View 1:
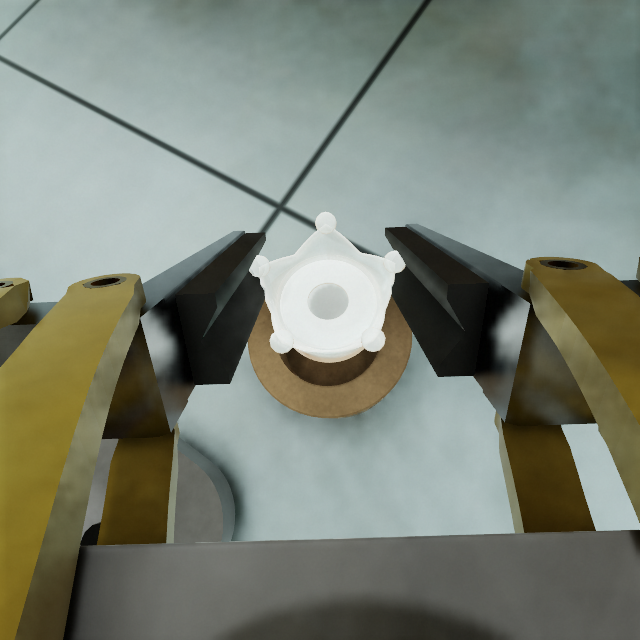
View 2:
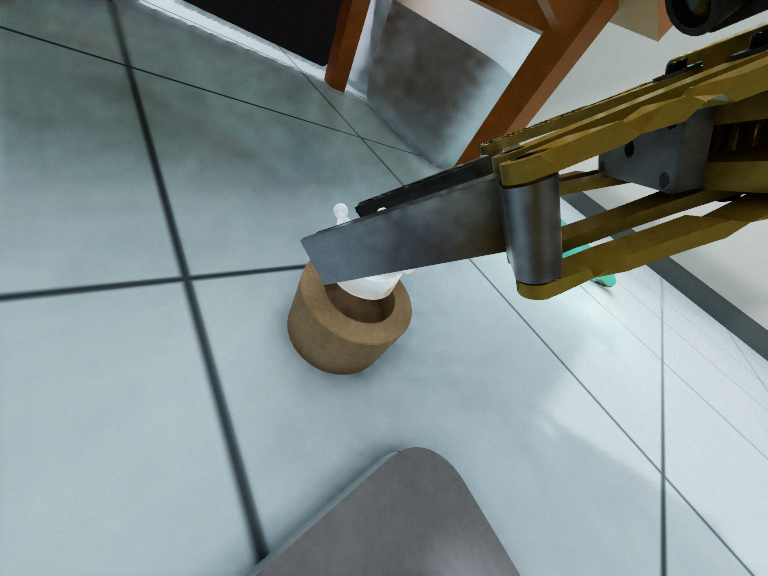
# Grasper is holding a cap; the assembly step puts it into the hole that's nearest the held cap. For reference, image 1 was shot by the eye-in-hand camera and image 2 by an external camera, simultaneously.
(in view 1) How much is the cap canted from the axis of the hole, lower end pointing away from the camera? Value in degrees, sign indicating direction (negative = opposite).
-3.6
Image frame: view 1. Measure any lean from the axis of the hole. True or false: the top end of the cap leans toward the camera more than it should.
False
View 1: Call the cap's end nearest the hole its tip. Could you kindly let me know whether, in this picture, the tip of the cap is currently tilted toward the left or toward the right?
The tip is tilted toward the left.
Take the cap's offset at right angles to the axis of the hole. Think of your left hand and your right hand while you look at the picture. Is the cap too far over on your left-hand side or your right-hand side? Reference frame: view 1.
It's too far over on the right-hand side.
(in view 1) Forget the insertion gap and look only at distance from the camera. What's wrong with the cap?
Too far from the camera.
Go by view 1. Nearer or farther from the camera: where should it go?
nearer
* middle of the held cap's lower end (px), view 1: (329, 315)
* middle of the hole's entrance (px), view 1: (327, 332)
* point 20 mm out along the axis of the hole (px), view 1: (322, 319)
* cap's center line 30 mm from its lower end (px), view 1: (326, 281)
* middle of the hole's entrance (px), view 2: (361, 290)
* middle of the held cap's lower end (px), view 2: (362, 274)
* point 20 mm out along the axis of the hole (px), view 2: (375, 268)
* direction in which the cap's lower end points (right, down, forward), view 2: [-0.39, 0.69, 0.61]
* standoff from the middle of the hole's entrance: 9.5 mm
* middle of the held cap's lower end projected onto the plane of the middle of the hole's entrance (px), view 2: (356, 285)
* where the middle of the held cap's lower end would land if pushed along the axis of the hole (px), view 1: (331, 322)
